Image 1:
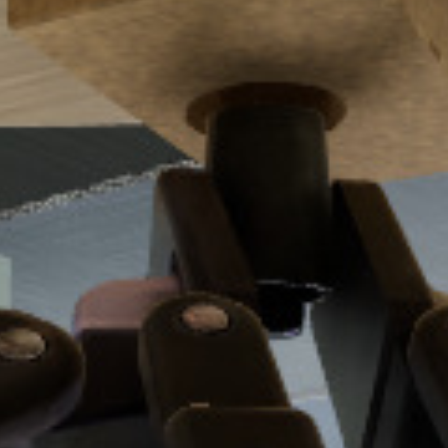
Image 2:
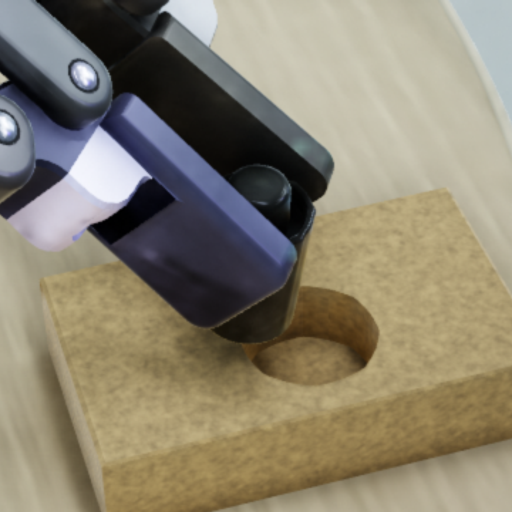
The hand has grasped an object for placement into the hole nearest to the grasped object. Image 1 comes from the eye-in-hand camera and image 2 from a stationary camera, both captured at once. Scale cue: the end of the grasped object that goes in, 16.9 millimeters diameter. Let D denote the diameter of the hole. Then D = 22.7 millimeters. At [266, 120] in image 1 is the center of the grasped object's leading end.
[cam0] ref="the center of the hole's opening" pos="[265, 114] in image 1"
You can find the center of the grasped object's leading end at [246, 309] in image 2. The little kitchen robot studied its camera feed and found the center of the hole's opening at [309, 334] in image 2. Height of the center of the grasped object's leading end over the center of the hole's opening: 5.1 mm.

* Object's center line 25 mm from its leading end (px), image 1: [265, 307]
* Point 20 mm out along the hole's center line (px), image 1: [270, 251]
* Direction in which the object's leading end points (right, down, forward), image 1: [0.04, -0.98, 0.18]
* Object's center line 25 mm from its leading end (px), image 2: [257, 200]
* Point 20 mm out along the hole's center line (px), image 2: [310, 246]
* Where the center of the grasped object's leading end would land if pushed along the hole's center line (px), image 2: [247, 331]
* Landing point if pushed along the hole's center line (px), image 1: [264, 84]
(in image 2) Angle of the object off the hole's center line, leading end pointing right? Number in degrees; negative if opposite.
-5
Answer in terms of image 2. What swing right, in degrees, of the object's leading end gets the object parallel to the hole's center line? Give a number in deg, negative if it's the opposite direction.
5
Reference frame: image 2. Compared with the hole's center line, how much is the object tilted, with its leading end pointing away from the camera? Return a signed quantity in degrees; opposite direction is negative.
2
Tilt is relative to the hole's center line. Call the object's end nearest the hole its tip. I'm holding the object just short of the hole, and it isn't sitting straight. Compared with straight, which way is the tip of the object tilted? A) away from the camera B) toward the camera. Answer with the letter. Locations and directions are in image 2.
A
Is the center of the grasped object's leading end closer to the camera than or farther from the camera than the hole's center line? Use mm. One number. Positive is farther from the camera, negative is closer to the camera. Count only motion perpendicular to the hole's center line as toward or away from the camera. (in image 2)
0.9
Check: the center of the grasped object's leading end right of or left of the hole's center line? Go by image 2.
Left
